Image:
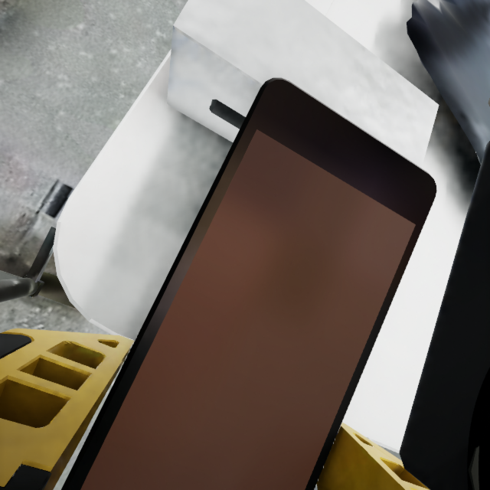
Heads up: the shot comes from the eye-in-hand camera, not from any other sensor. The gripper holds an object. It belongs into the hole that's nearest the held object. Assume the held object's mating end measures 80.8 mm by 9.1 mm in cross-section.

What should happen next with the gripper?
Swing the object's tail end 4° right and 7° to the near side, pivoting on its leading end. Twist it 2° clockwise, as seen from its tail end. Shift the object 26 mm left and 28 mm to the far side. Then guide it straight in.

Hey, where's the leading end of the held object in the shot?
(358, 132)

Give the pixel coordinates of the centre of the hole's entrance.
(285, 149)

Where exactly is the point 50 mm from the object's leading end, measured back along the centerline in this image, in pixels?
(305, 250)

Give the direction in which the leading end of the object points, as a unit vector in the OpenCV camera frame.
[0.43, -0.90, 0.09]

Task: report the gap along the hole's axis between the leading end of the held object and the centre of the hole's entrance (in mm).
1 mm

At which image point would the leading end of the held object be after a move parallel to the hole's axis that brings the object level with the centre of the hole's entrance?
(359, 129)
